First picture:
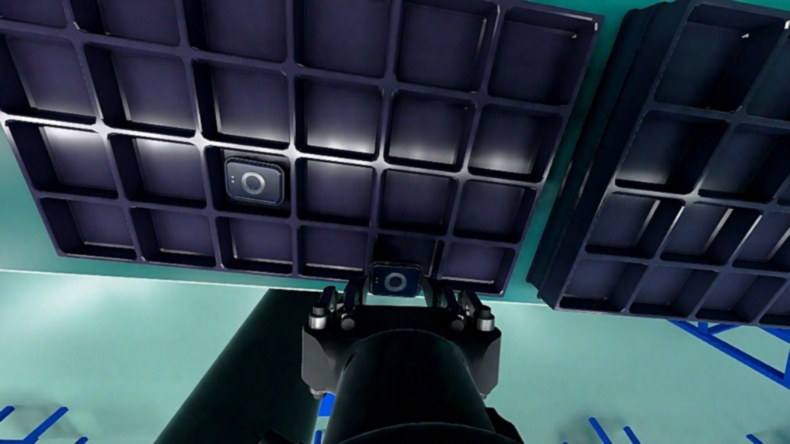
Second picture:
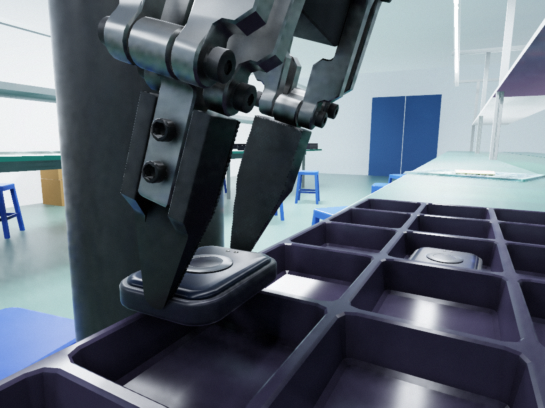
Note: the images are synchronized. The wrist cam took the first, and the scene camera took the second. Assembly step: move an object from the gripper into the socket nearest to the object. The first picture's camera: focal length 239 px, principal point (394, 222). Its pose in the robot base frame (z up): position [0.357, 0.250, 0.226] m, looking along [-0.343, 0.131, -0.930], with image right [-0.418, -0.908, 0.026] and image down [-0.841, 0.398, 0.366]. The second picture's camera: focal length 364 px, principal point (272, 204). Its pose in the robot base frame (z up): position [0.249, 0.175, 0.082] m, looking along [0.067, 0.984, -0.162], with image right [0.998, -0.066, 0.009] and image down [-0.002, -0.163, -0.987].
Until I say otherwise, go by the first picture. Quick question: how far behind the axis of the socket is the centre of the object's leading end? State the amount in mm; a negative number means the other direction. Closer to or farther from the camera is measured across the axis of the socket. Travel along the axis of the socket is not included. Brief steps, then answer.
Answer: The first picture: leading end at (395, 275), socket at (406, 262)
The second picture: leading end at (205, 289), socket at (214, 328)
Let g be the gap along the axis, d the offset away from the first picture's camera, and s the offset to the right in the first picture
s ≈ -12.1 mm
In the first picture it looks 11.0 mm out along the axis: 0.52 g + 0.85 d + 0.04 s = 11.0
In the second picture it looks 13.4 mm out along the axis: 0.88 g + 0.2 d - 0.42 s = 13.4
Solving: g = 7.4 mm, d = 9.0 mm
=> 9.0
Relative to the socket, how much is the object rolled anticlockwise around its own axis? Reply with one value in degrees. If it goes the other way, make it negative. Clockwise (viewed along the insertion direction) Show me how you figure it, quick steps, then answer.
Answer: Across its leading end, its midline runs from (368, 273) to (421, 277)
Matched to the socket, that would run from (368, 272) to (421, 278)
So it's rolled about 2° anticlockwise
=> 2
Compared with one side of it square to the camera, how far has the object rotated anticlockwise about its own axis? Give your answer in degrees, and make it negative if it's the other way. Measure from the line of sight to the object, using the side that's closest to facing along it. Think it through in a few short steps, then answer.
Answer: Across its leading end, its midline runs from (368, 273) to (421, 277)
Square to the camera, that would run from (368, 276) to (421, 274)
So it's rolled about 8° clockwise
=> -8
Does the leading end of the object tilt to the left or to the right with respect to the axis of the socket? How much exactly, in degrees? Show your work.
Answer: Leading end at (395, 275)
10 mm back along its center line: (395, 281)
If it were straight, that would be at (395, 281)
The difference has a component of 0.0 px to the left
At about 1.07 px/mm, that's 0.0 / 1.07 = 0.0 mm
Its tail end leans asin(0.0 / 10) = 0° that way
=> 0°
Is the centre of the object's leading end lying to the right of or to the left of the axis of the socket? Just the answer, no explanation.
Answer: Left
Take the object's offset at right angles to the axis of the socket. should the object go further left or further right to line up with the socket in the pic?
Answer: further right
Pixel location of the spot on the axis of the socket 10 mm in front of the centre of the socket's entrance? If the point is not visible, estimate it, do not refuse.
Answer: (407, 268)
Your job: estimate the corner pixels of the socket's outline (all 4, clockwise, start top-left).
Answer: (375, 232), (446, 240), (434, 289), (369, 283)
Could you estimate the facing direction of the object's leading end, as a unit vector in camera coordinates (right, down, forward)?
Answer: [-0.02, -0.37, 0.93]
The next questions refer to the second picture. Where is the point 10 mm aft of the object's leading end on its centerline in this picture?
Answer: (204, 263)
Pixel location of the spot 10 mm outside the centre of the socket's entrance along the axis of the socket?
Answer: (213, 299)
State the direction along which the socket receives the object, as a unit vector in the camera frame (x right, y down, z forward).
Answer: [-0.01, 0.99, 0.16]
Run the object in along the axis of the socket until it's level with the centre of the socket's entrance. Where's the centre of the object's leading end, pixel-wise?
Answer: (206, 308)
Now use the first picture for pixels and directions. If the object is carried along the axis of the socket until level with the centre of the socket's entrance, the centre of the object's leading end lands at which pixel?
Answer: (395, 271)
